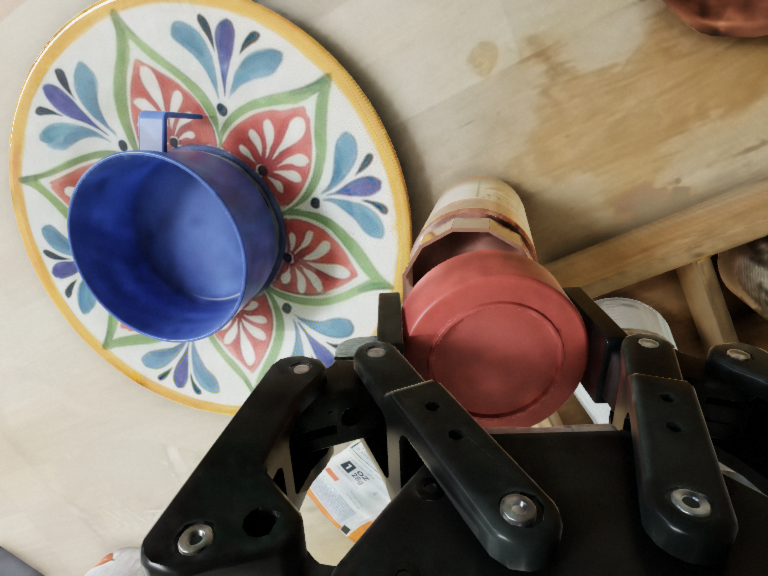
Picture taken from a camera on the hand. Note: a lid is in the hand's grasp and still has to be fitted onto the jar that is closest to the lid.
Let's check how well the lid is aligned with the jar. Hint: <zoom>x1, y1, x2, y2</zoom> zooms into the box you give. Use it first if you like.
<zoom>350, 160, 620, 430</zoom>
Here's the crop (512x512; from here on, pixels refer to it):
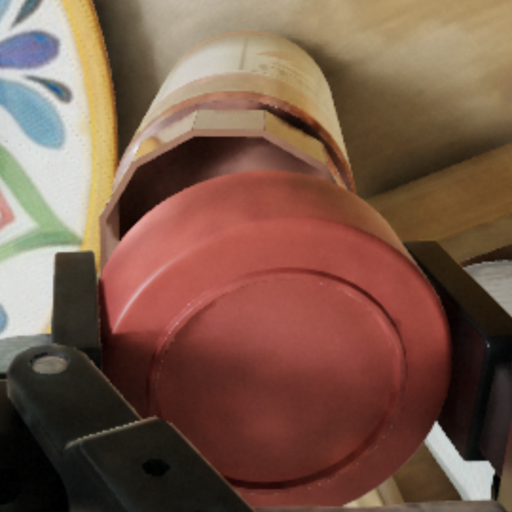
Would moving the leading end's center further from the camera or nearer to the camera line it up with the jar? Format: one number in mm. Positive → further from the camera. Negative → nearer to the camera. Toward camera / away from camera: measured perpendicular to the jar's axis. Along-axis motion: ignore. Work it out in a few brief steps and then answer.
Leading end at (252, 324), jar at (225, 253)
Gap along the axis ≈ 18.3 mm
Pushed straight on, it lands at (252, 283)
Its miss has a component of 28.3 px further from the camera
Scale that way ≈ 4.85 px/mm
Offset = 28.3 / 4.85 = 5.8 mm
So: -5.8
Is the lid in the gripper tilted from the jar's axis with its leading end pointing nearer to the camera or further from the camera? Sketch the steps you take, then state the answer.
Leading end at (252, 324)
20 mm back along its center line: (277, 386)
If it were straight, that would be at (251, 380)
The difference has a component of 4.9 px further from the camera
At about 5.76 px/mm, that's 4.9 / 5.76 = 0.9 mm
Its tail end leans asin(0.9 / 20) = 3° that way, so its leading end points nearer to the camera
So: nearer
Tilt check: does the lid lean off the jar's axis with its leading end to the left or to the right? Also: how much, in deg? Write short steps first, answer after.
Leading end at (252, 324)
20 mm back along its center line: (277, 386)
If it were straight, that would be at (251, 380)
The difference has a component of 26.7 px to the right
At about 6.69 px/mm, that's 26.7 / 6.69 = 4.0 mm
Its tail end leans asin(4.0 / 20) = 12° that way, so its leading end points to the left
So: 12 degrees left
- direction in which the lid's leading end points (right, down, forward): [0.00, -0.39, 0.92]
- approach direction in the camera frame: [0.20, -0.35, 0.92]
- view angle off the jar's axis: 21 degrees
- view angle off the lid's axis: 30 degrees
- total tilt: 12 degrees
